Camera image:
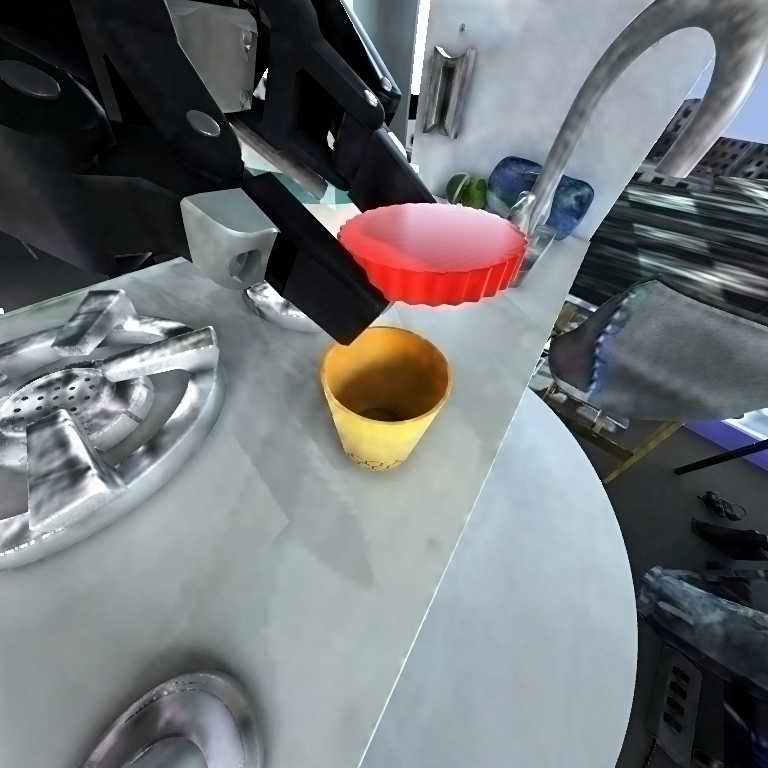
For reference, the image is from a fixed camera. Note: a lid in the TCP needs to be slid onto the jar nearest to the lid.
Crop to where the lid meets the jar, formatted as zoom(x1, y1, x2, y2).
zoom(220, 240, 600, 620)
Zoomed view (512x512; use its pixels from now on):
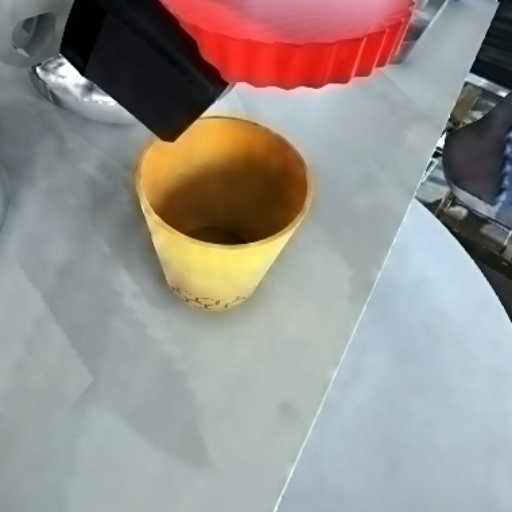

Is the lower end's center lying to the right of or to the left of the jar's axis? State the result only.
right

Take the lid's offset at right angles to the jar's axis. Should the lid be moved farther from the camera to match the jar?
No

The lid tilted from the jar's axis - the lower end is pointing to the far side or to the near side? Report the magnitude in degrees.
1° to the near side

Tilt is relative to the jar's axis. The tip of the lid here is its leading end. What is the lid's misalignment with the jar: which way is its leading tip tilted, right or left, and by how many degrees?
Right, 5 degrees

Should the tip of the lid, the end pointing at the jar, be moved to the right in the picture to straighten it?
No

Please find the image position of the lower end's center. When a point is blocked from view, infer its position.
(277,25)

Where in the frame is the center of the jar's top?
(225,171)

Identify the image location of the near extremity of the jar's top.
(209,249)

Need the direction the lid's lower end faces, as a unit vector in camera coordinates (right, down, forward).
[0.01, 0.64, 0.77]

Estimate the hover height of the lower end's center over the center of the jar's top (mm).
29.3

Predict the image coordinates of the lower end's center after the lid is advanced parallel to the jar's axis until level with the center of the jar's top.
(256,128)
